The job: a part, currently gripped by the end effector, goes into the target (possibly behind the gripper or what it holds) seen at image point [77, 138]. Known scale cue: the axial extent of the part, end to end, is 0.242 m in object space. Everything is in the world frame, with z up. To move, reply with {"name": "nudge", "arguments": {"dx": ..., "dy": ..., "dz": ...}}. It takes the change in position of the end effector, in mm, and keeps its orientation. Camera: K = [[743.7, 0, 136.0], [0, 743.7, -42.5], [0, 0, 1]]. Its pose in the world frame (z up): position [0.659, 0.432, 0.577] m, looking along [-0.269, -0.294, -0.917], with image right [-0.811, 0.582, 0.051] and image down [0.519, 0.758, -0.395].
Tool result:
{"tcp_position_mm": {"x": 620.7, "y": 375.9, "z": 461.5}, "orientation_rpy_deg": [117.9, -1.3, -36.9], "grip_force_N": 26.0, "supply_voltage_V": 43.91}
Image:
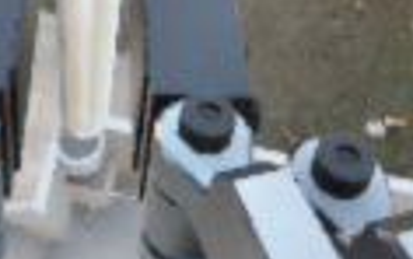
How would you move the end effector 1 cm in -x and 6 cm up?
{"name": "nudge", "arguments": {"dx": -10.0, "dy": 0.0, "dz": 60.0}}
